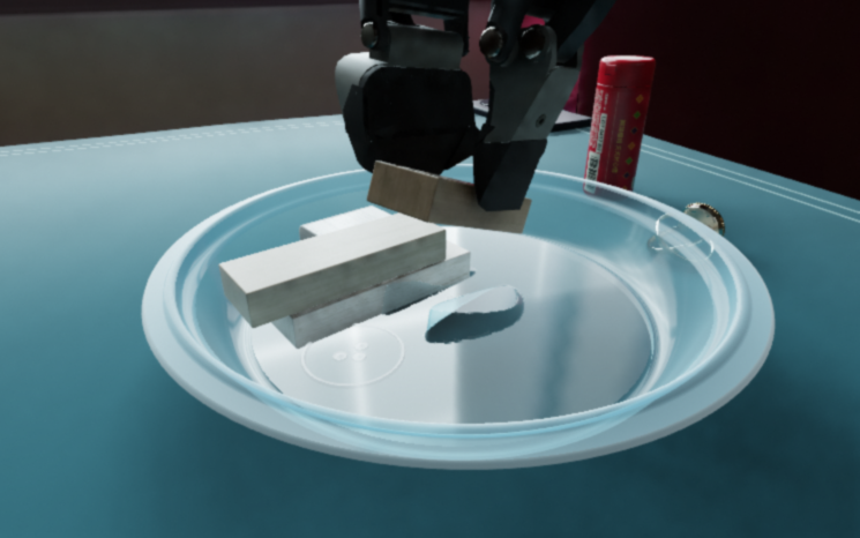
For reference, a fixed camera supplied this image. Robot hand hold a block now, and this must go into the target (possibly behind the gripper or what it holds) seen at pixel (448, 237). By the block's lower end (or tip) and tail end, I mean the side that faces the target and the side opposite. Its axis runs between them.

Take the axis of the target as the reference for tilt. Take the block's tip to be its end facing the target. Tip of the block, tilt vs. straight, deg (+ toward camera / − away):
17°
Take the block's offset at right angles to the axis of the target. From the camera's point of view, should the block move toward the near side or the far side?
Toward the far side.
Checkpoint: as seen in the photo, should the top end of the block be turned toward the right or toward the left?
left
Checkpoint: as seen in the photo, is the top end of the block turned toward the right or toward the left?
right
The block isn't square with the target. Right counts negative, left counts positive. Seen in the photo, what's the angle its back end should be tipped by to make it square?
14°
